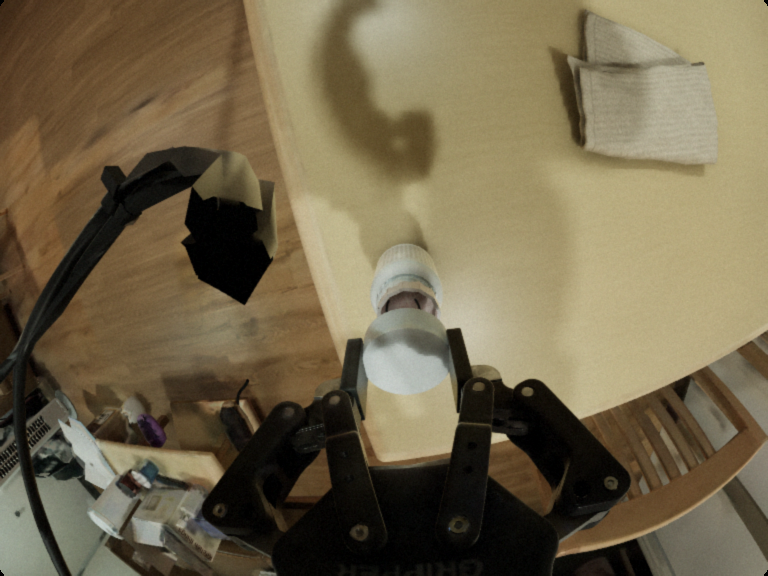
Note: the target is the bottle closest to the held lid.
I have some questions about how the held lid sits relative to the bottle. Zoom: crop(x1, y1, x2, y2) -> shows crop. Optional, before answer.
crop(340, 260, 500, 420)
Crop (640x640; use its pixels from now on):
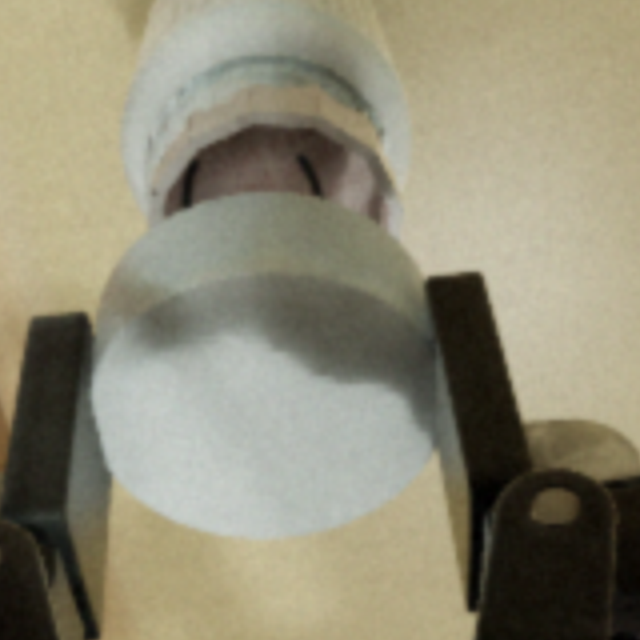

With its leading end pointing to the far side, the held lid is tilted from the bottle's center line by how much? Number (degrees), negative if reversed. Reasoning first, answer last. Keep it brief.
If it were straight, the held lid would be seen about 29° from end-on
It's seen about 38° from end-on
Its rear end leans 38 - 29 = 9° to the far side, so its leading end points to the near side
So: -9

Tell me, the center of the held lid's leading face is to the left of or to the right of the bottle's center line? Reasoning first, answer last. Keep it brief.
Leading end at (265, 333), bottle at (275, 231)
Gap along the axis ≈ 25.2 mm
Pushed straight on, it lands at (263, 250)
Its miss has a component of 13.7 px left
Scale that way ≈ 6.77 px/mm
Offset = 13.7 / 6.77 = 2.0 mm
So: left

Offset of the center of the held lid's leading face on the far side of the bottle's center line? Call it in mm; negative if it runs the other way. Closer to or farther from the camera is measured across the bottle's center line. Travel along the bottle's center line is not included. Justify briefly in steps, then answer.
Leading end at (265, 333), bottle at (275, 231)
Gap along the axis ≈ 25.2 mm
Pushed straight on, it lands at (263, 250)
Its miss has a component of 19.0 px to the far side
Scale that way ≈ 6.13 px/mm
Offset = 19.0 / 6.13 = 3.1 mm
So: +3.1

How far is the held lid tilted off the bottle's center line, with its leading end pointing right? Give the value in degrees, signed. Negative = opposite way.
0

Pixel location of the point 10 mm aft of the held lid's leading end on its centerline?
(267, 383)

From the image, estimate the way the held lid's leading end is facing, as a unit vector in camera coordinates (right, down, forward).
[0.03, -0.48, 0.88]

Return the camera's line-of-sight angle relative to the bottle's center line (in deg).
25

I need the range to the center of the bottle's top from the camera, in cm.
19.4 cm

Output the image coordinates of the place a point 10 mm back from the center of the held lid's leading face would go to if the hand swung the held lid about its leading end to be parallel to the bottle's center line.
(266, 372)

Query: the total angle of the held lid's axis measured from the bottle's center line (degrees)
9

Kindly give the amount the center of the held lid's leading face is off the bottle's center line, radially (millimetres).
3.7
